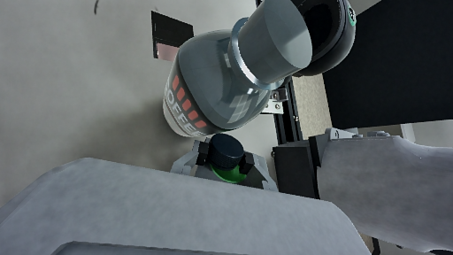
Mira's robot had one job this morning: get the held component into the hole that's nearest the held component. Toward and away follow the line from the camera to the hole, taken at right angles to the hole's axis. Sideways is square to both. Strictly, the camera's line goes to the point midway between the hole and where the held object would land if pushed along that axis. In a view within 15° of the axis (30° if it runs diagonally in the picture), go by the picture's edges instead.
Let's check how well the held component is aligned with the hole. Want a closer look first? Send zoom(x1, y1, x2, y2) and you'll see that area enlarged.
zoom(170, 120, 270, 220)
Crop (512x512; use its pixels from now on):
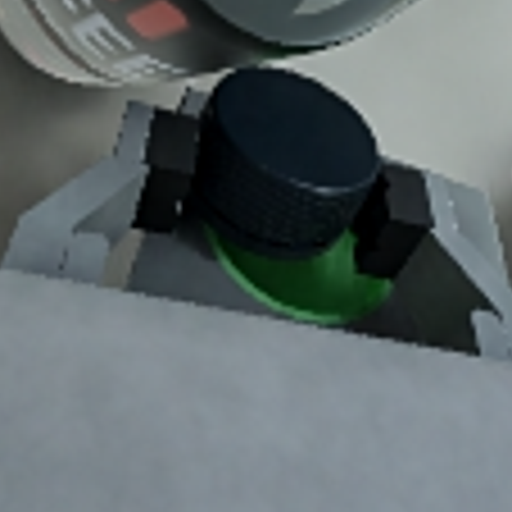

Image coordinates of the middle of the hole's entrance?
[302, 224]

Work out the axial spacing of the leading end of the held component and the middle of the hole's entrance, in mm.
4 mm

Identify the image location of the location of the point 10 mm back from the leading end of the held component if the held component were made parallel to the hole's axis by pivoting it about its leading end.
[282, 155]

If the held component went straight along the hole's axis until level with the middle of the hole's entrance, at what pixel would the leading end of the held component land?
[258, 199]

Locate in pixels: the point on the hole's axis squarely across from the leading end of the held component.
[310, 211]

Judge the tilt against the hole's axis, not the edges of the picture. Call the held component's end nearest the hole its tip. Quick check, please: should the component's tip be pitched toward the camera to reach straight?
No

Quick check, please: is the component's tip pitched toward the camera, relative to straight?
Yes
